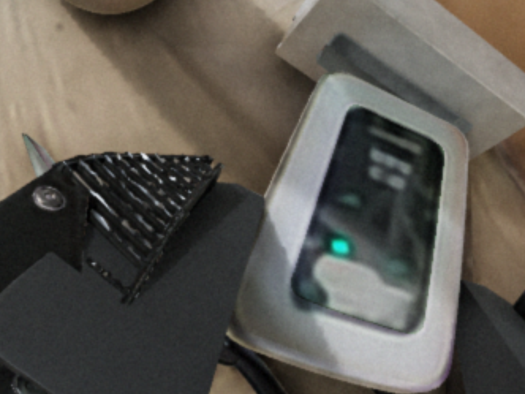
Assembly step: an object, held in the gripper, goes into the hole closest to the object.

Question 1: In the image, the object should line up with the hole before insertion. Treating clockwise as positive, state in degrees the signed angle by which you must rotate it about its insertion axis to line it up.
+11°
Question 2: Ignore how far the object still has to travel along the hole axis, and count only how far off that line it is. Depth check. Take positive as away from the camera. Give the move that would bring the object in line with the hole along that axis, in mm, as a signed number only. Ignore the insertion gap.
-6.4
